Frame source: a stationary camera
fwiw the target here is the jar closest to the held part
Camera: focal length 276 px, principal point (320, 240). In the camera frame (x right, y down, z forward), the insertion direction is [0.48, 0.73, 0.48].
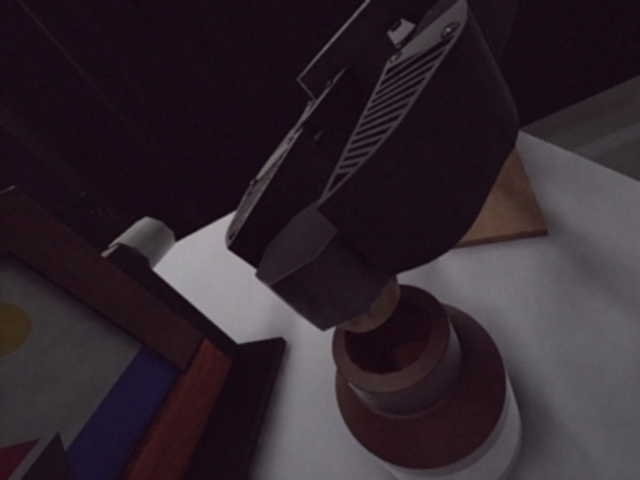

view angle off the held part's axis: 52°
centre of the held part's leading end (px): (369, 302)
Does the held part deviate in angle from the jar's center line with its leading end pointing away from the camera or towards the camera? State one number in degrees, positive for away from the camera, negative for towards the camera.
-6
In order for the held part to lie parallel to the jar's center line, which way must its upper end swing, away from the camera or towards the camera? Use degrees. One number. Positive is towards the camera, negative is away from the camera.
+6
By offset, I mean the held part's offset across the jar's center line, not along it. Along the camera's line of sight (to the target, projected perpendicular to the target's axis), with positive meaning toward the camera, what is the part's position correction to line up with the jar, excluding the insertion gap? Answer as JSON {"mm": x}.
{"mm": 4}
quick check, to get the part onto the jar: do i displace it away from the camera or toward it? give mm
toward the camera, 4 mm
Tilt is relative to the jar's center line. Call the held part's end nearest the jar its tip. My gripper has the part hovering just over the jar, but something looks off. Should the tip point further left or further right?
Further left.
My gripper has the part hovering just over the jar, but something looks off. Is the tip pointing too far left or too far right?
Too far right.
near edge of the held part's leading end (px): (383, 325)
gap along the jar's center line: 8 mm
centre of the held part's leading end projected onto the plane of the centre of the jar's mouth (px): (379, 318)
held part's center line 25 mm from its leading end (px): (313, 242)
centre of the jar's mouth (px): (384, 330)
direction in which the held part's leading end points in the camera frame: [0.63, 0.68, 0.38]
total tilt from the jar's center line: 11°
